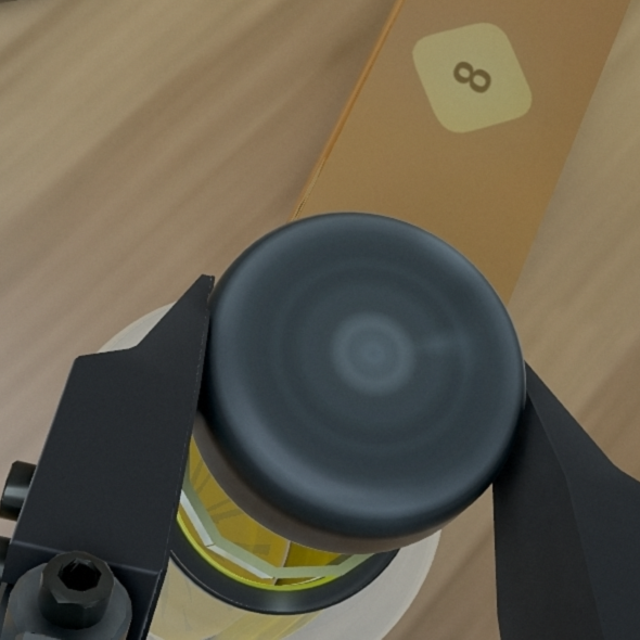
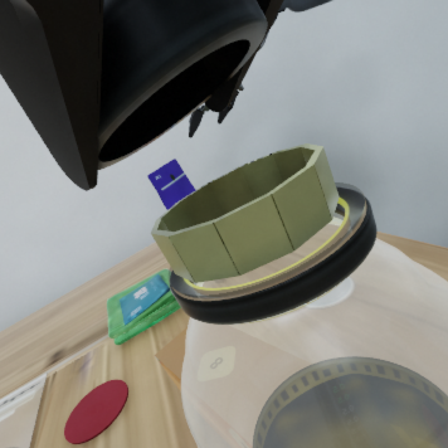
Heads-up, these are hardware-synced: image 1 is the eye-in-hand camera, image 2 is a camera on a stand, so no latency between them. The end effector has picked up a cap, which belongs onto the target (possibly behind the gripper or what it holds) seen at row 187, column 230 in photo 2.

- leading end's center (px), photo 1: (346, 390)
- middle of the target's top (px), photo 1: (304, 447)
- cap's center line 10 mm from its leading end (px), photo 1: (365, 363)
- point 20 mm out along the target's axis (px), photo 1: (336, 430)
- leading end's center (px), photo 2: (172, 108)
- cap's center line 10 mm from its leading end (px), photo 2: (139, 56)
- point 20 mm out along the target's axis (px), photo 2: (181, 79)
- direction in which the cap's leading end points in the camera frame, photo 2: [0.57, 0.78, 0.27]
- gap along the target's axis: 17.2 mm
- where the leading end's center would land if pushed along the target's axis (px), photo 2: (213, 191)
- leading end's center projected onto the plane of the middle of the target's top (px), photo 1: (318, 408)

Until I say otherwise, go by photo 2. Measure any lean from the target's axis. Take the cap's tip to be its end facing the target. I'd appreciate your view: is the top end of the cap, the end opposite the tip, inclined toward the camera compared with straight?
No

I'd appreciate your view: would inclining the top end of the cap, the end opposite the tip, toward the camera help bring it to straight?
Yes

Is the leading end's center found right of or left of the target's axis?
left

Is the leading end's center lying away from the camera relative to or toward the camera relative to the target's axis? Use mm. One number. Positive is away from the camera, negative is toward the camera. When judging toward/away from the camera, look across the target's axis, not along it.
+4.6

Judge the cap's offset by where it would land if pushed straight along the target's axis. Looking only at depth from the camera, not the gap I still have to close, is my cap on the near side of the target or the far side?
It's on the far side.
